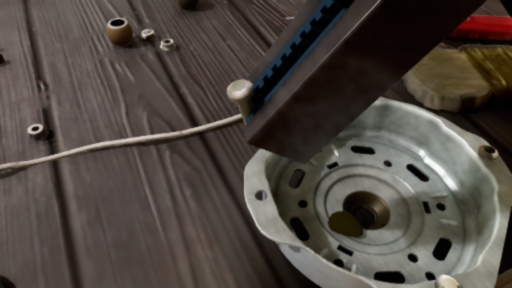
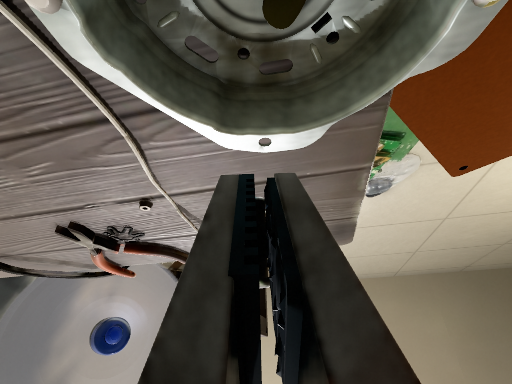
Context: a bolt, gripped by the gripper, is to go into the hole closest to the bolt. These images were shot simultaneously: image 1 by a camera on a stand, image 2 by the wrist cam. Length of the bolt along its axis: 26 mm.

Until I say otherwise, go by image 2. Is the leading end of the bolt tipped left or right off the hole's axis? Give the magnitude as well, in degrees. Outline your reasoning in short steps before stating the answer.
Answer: Leading end at (258, 197)
20 mm back along its center line: (260, 265)
If it were straight, that would be at (260, 262)
The difference has a component of 0.4 px left
At about 3.6 px/mm, that's 0.4 / 3.6 = 0.1 mm
Its back end leans asin(0.1 / 20) = 0° that way
Answer: 0°
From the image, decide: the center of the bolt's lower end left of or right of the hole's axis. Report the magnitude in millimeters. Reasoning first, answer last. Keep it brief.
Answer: Leading end at (258, 197), hole at (265, 142)
Gap along the axis ≈ 22.2 mm
Pushed straight in, it lands at (256, 143)
Its miss has a component of 8.9 px left
Scale that way ≈ 2.85 px/mm
Offset = 8.9 / 2.85 = 3.1 mm
Answer: left, 3.1 mm
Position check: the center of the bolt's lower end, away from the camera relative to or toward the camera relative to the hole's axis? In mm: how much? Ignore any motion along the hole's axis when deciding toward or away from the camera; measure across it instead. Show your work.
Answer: Image 2: leading end at (258, 197), hole at (265, 142)
Image 1: leading end at (259, 145), hole at (261, 195)
Let g be the gap along the axis, d the offset away from image 2's camera, and s the offset to the right in image 2
s ≈ -3.1 mm
In image 2 it looks 16.8 mm out along the axis: 0.74 g + 0.67 d + 0.01 s = 16.8
In image 1 it looks -1.6 mm across the axis (right is positive): -0.94 d + 0.34 s = -1.6
Solving: g = 22.2 mm, d = 0.6 mm
Answer: away, 0.6 mm
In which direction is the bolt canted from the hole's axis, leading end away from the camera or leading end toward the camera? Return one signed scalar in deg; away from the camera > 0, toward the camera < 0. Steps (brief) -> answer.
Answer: If it were straight, the bolt would be seen about 60° from end-on
It's seen about 75° from end-on
Its back end leans 75 - 60 = 15° away from the camera, so its leading end points toward the camera
Answer: -15
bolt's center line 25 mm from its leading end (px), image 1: (239, 88)
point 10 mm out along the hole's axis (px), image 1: (262, 177)
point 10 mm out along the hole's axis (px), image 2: (266, 164)
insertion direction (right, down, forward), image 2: [-0.03, -0.85, 0.52]
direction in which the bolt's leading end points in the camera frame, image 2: [-0.03, -0.96, 0.28]
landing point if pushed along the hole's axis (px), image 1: (257, 188)
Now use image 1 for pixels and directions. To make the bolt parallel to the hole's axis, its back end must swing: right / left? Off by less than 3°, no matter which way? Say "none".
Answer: right
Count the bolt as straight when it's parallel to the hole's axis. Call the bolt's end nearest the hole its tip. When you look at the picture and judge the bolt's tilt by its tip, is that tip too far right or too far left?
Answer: The tip is too far right.
